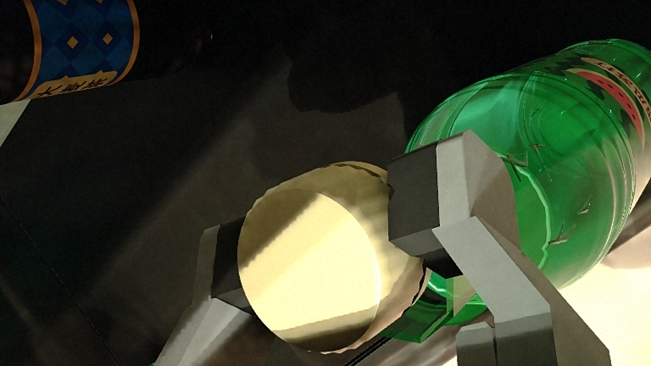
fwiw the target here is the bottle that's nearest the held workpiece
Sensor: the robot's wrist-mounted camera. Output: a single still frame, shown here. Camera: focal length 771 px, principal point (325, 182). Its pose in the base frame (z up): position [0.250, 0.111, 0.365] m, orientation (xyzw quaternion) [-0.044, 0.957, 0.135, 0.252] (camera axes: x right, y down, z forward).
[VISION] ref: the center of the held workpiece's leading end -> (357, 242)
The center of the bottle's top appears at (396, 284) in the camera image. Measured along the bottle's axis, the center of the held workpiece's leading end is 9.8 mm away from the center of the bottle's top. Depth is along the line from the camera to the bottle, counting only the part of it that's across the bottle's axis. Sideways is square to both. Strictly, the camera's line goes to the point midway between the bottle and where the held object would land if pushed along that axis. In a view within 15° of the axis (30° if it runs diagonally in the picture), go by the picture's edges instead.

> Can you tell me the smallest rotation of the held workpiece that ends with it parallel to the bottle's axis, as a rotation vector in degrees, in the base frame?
[-2, -1, 0]
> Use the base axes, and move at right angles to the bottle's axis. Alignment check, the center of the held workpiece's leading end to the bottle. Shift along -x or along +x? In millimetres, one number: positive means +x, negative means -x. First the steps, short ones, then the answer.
Move toward the bottom of the picture ≈ 10.8 mm, along [-0.69, 0.72, 0.00]
Move to the far side ≈ 5.0 mm, along [0.72, 0.69, 0.00]
x: 10.8 × -0.69 + 5.0 × 0.72 = -3.9 mm
=> -3.9
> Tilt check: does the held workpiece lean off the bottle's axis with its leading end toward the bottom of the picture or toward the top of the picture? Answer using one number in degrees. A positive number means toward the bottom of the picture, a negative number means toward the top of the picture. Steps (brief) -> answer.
Leading end at (357, 242)
10 mm back along its center line: (330, 257)
If it were straight, that would be at (331, 259)
The difference has a component of 2.3 px toward the top of the picture
At about 5.76 px/mm, that's 2.3 / 5.76 = 0.4 mm
Its back end leans asin(0.4 / 10) = 2° that way, so its leading end points toward the bottom of the picture
=> +2
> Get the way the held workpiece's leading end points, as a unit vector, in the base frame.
[-0.02, 0.03, -1.00]
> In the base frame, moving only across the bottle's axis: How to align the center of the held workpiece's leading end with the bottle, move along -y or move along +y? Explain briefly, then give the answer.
Move toward the bottom of the picture ≈ 10.8 mm, along [-0.69, 0.72, 0.00]
Move to the far side ≈ 5.0 mm, along [0.72, 0.69, 0.00]
y: 10.8 × 0.72 + 5.0 × 0.69 = 11.2 mm
=> +y
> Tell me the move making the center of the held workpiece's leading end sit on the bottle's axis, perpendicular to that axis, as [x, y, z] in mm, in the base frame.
[-3.9, 11.2, 0.0]
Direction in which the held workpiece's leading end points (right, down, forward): [0.51, -0.20, 0.84]
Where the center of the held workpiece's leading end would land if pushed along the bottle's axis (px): (380, 226)
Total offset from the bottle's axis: 11.9 mm
